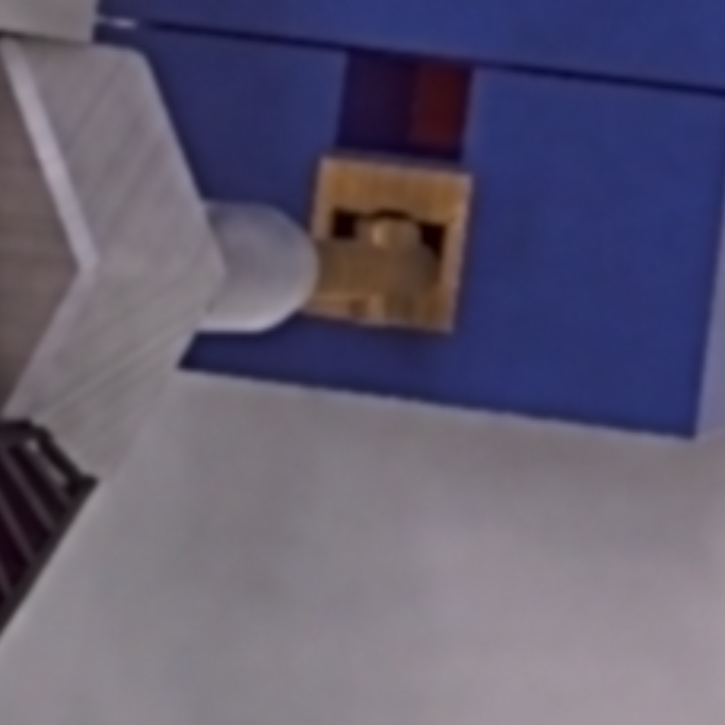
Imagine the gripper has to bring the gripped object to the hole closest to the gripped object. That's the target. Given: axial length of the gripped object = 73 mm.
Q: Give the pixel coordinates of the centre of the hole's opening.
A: (385, 244)

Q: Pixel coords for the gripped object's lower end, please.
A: (431, 271)

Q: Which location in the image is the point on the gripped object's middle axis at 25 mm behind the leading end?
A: (281, 267)

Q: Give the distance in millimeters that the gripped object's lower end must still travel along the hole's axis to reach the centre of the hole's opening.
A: 7 mm

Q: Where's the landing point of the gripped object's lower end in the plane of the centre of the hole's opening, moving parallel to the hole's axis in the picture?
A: (453, 271)

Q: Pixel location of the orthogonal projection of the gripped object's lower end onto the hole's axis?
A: (360, 243)

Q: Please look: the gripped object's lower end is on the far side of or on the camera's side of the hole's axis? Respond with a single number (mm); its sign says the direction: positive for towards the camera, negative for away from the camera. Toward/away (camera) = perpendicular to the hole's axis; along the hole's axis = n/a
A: 8

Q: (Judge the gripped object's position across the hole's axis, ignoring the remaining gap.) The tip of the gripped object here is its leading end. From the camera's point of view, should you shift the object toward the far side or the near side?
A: The far side

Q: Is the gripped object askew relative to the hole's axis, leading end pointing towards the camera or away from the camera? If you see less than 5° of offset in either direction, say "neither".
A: Towards

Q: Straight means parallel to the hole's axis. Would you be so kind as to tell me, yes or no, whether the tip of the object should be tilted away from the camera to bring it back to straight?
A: Yes
